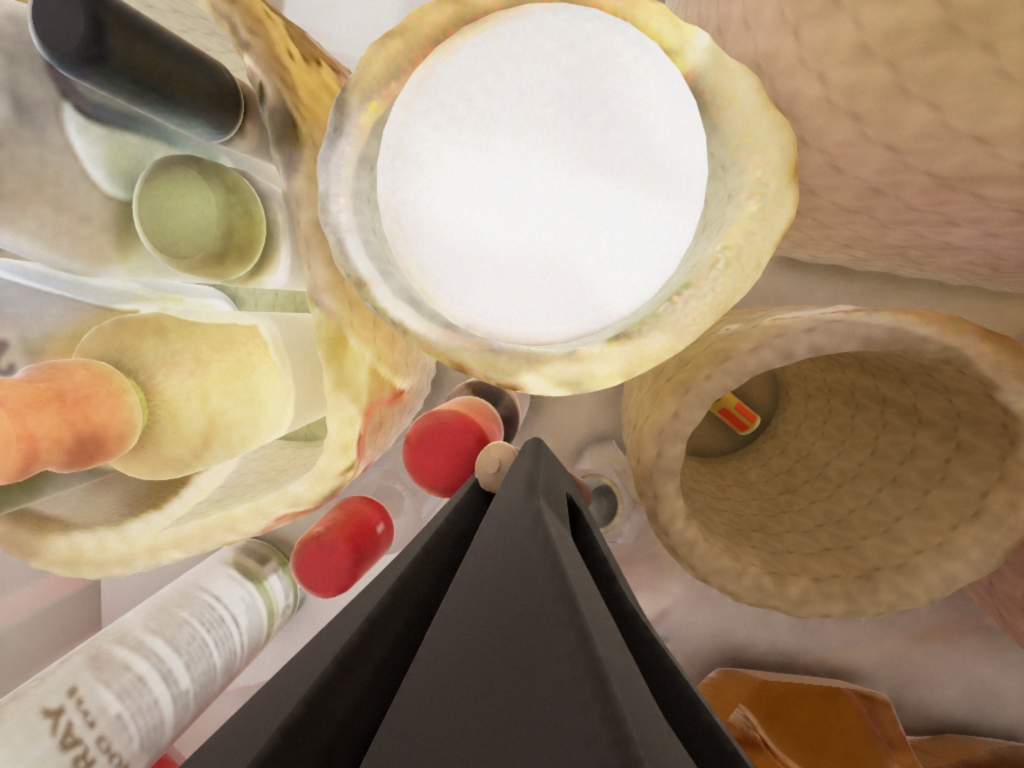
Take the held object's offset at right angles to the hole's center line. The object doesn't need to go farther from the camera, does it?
No, it doesn't.
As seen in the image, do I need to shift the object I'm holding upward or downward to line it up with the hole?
downward
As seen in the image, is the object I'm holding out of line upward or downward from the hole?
upward
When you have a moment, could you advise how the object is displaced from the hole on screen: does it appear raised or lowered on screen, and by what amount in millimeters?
Raised, 0.9 mm
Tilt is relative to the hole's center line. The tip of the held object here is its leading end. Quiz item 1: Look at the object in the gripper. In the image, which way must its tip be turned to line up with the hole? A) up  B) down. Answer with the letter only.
A
